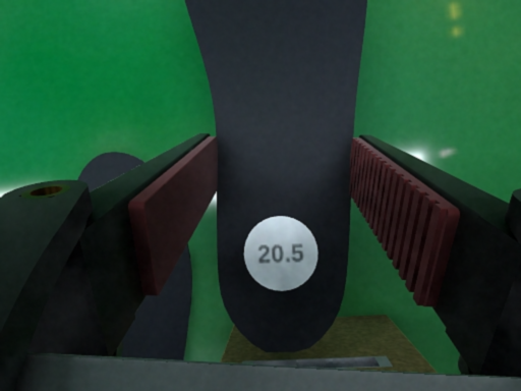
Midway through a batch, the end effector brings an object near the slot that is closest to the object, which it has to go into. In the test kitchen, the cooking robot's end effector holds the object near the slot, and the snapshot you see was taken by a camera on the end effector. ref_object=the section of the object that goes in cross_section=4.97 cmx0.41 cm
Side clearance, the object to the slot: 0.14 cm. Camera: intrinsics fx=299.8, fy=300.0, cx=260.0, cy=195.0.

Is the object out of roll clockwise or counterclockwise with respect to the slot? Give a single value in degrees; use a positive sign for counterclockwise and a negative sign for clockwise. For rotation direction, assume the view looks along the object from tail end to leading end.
1
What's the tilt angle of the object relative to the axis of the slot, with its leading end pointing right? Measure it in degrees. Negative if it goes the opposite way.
0
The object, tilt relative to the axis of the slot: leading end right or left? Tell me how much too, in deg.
0 degrees
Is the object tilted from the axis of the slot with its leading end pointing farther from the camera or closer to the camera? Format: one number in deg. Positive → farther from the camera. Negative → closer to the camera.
1
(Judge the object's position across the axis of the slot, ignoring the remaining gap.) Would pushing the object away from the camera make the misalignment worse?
No
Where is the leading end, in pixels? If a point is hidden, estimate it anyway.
(285, 349)
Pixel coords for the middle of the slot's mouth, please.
(314, 363)
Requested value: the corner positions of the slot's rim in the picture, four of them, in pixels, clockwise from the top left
(253, 361), (374, 357), (379, 366), (252, 370)
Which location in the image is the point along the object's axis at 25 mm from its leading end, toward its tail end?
(281, 289)
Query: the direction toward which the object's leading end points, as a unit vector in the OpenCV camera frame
[0.07, 1.00, 0.02]
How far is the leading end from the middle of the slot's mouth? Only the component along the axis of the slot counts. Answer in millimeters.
9.0 mm
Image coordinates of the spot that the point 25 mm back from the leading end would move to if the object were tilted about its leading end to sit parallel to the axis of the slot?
(281, 288)
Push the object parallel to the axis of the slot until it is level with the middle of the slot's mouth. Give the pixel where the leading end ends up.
(287, 371)
